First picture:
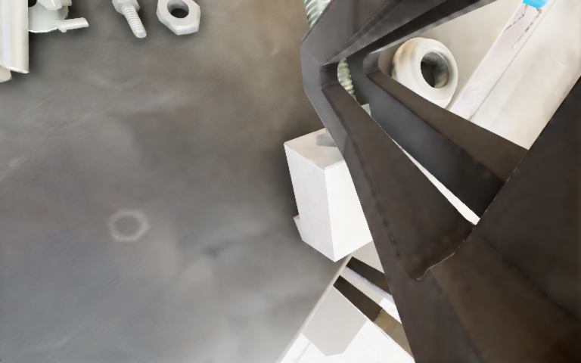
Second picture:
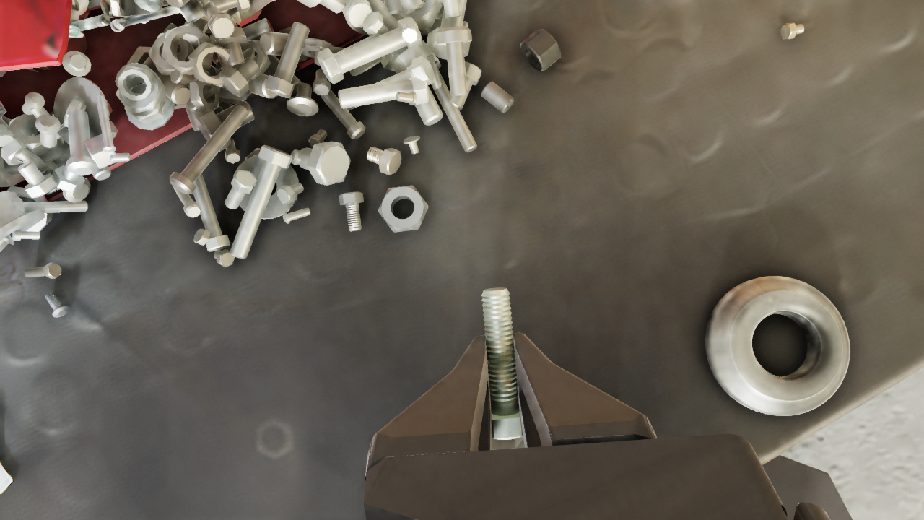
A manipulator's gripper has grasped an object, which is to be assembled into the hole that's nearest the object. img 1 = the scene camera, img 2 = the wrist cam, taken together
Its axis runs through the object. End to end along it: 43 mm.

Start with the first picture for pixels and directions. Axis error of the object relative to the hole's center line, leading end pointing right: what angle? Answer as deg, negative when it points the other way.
10.2

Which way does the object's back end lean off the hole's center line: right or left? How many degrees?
left, 10.2°

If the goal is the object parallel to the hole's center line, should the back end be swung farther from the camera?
no

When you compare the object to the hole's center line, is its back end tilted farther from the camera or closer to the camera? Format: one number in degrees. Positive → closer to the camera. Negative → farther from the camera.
-13.2

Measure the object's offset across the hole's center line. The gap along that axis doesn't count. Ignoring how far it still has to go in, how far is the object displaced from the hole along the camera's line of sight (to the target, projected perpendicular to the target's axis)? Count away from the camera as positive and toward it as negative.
-1.7 mm

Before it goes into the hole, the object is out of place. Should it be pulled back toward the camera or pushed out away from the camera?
Pushed out

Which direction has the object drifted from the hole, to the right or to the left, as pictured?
It has drifted to the right.

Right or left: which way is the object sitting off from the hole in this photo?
right
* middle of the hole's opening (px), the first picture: (337, 137)
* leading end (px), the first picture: (348, 130)
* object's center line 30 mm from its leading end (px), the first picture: (324, 28)
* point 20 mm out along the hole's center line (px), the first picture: (332, 74)
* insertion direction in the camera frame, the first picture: [0.18, 0.83, 0.52]
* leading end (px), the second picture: (507, 432)
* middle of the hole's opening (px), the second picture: (500, 433)
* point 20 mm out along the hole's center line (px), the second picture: (496, 376)
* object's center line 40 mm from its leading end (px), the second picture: (496, 299)
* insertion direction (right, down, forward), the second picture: [0.09, 0.93, 0.36]
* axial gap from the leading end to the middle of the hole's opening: 2.8 mm
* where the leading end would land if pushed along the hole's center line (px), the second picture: (507, 440)
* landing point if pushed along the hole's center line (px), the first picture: (348, 138)
